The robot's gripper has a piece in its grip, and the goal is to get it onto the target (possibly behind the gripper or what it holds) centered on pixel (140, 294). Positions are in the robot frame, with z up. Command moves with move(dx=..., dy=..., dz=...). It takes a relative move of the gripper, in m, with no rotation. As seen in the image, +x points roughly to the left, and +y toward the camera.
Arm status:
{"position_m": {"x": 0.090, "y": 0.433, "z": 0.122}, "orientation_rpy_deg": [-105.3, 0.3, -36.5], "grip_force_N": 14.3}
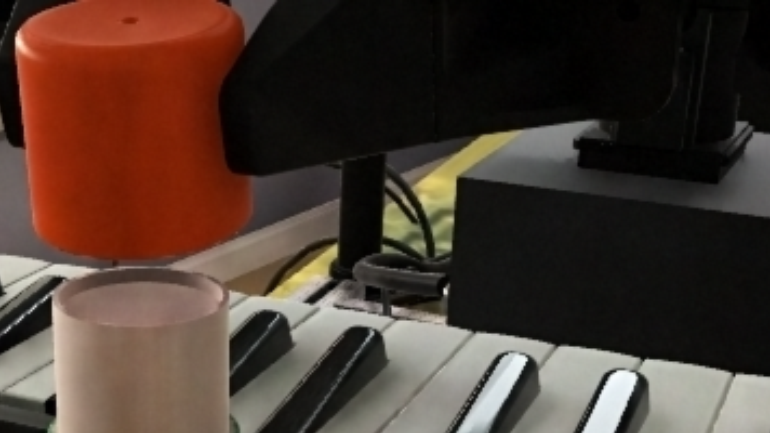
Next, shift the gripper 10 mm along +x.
move(dx=0.010, dy=0.000, dz=0.000)
